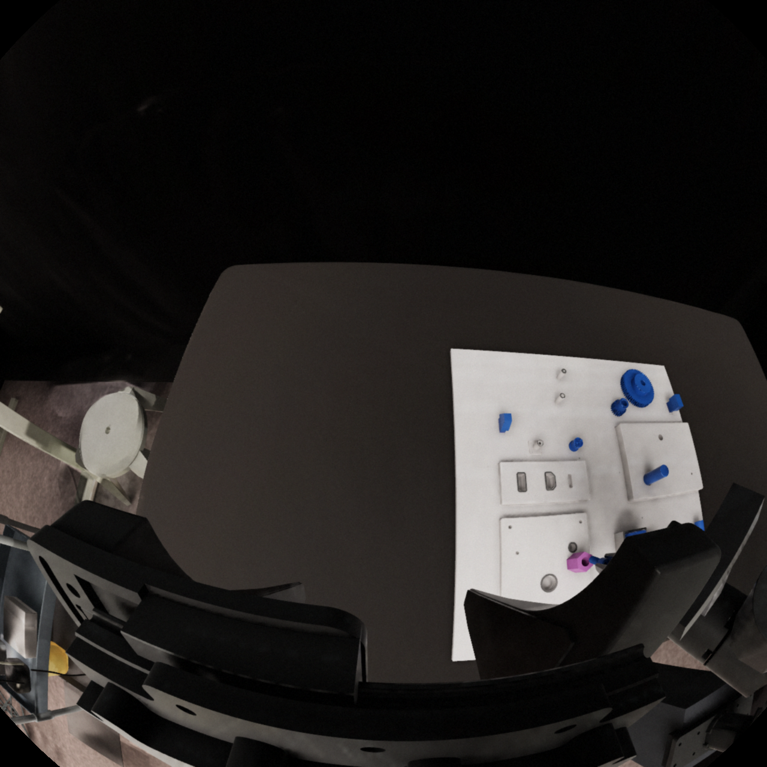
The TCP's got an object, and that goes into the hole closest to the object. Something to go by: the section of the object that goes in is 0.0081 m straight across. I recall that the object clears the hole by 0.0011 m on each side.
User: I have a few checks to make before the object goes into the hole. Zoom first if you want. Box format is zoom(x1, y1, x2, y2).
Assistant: zoom(550, 520, 650, 620)
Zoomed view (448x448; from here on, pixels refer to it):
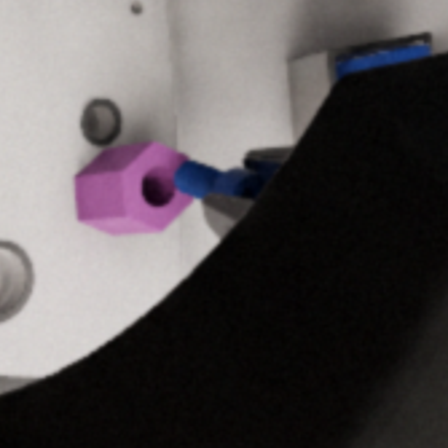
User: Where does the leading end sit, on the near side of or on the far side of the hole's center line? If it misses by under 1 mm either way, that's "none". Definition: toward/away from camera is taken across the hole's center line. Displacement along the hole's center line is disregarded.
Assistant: Far side
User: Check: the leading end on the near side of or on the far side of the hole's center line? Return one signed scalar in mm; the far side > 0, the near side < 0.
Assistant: +6
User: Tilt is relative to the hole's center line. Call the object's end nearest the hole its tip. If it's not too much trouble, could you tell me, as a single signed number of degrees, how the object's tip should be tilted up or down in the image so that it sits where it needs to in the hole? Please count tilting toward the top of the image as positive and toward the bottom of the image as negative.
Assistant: -16°
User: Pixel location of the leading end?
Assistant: (186, 175)
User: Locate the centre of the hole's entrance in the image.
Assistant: (158, 186)
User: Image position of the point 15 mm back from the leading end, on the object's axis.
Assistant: (219, 188)
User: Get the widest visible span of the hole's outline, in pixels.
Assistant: 42
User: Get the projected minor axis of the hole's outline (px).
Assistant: 35
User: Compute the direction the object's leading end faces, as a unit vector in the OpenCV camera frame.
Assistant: [0.02, 0.24, 0.97]
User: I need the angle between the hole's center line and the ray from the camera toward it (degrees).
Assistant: 32
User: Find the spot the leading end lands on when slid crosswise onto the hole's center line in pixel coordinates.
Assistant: (164, 185)
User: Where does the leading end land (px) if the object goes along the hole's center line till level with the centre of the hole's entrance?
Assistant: (180, 176)
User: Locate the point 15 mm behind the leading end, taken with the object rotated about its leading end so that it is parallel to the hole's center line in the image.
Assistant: (220, 171)
